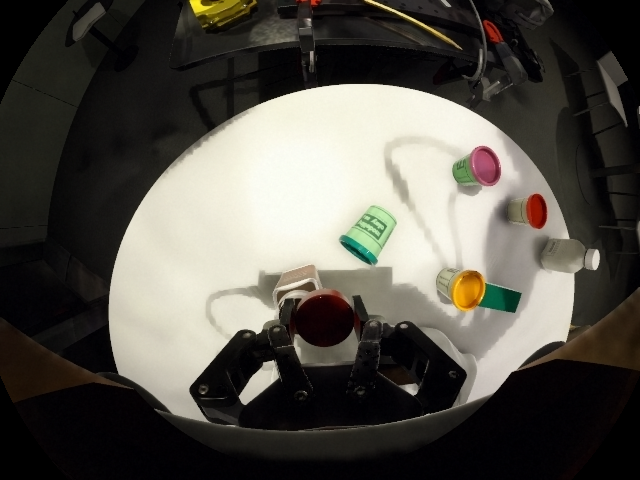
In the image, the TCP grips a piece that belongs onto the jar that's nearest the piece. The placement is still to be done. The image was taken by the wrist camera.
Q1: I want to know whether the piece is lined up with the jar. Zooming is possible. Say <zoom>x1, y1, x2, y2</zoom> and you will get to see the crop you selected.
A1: <zoom>240, 240, 380, 380</zoom>
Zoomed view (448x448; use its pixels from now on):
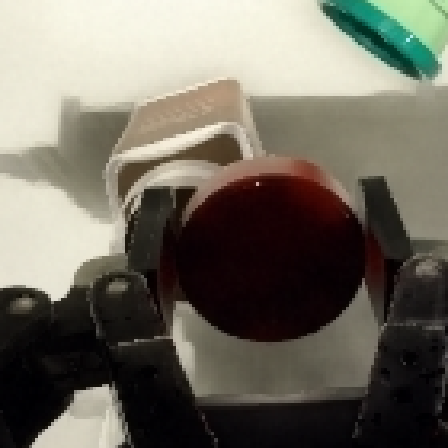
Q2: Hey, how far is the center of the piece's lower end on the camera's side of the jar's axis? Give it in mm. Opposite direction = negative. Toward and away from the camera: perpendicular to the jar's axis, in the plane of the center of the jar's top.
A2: 4
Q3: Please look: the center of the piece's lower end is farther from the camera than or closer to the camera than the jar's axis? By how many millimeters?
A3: Closer, 4 mm
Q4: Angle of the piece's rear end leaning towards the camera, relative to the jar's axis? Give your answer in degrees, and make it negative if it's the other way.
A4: -1
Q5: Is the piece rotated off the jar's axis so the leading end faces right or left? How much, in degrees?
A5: Right, 1°
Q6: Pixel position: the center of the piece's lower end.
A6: (269, 239)
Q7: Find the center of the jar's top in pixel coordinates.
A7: (188, 246)
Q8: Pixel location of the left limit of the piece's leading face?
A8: (179, 237)
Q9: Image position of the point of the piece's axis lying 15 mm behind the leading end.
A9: (272, 264)
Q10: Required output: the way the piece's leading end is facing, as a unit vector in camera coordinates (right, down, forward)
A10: [-0.02, -0.10, 1.00]
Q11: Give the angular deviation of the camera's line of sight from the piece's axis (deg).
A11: 23°
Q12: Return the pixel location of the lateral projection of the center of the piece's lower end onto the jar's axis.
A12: (187, 253)
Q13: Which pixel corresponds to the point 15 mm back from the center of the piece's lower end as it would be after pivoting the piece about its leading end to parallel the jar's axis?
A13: (273, 263)
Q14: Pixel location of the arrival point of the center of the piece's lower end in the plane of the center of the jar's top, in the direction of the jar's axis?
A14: (269, 232)
